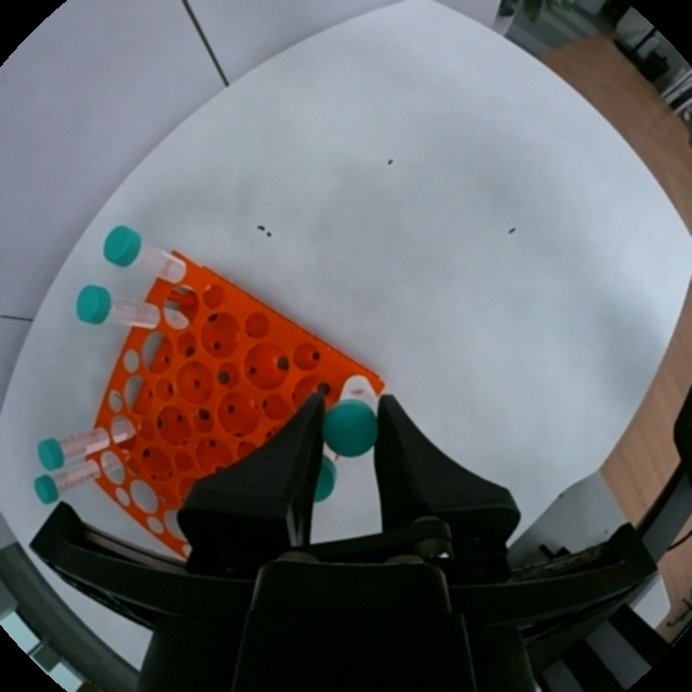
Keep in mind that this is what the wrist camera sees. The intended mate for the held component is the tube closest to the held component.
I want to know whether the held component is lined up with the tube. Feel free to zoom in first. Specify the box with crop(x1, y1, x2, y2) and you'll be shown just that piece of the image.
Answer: crop(290, 370, 420, 500)
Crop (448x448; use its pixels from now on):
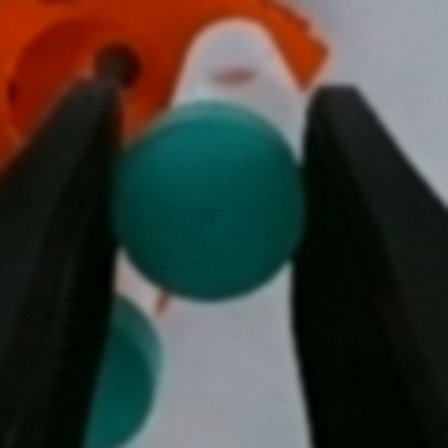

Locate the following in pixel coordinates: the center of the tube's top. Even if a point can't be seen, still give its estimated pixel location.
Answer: (239, 136)

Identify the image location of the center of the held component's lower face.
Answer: (208, 191)

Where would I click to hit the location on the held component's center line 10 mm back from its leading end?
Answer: (208, 212)

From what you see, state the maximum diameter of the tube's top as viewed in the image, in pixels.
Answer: 149

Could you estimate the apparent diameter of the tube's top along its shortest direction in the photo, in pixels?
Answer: 144

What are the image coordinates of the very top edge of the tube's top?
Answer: (240, 62)

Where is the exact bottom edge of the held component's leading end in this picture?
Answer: (208, 280)

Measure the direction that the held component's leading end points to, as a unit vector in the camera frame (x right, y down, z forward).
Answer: [0.01, 0.04, 1.00]

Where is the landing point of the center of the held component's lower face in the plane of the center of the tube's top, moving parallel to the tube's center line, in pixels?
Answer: (208, 191)

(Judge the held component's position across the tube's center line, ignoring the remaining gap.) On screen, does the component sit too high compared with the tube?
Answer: No

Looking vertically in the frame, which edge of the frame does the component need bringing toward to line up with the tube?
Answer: The top edge

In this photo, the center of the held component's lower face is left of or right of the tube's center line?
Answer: Left

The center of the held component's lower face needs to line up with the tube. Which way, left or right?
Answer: Right
